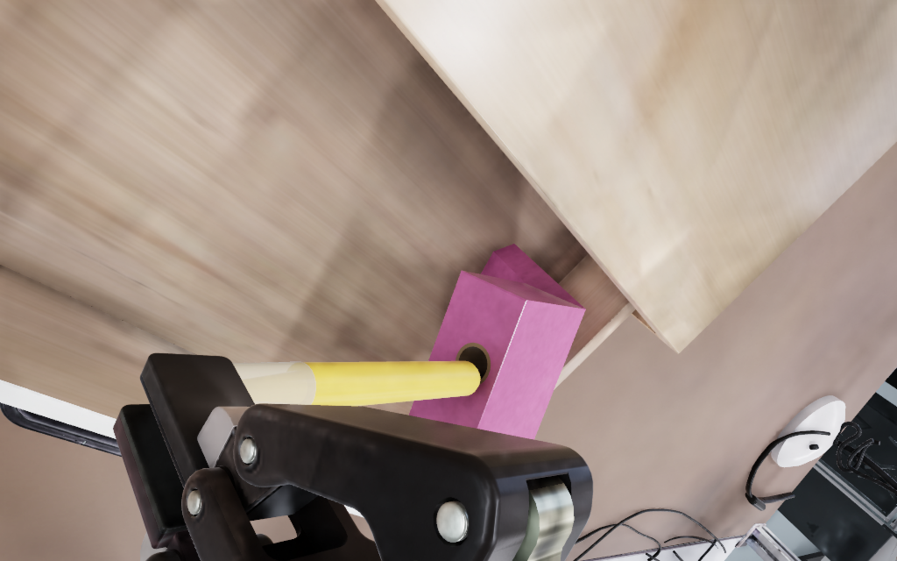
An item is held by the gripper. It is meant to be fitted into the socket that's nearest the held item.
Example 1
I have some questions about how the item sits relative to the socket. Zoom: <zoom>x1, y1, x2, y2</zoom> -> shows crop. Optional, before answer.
<zoom>410, 320, 520, 430</zoom>
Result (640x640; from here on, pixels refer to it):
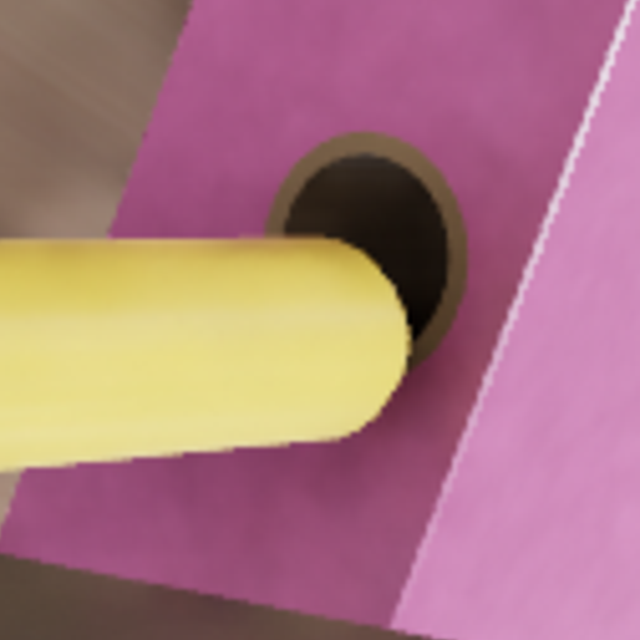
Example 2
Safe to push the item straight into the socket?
Not yet. Move the item 6.0 mm up in the image and 0.6 mm farther from the camera. Then slide it straight in.
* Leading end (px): (343, 337)
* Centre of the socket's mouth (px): (362, 257)
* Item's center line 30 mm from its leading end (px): (99, 353)
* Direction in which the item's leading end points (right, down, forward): [0.58, 0.09, 0.81]
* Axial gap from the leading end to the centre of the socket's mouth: 3.9 mm
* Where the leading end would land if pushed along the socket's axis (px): (371, 336)
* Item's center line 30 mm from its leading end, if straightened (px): (95, 349)
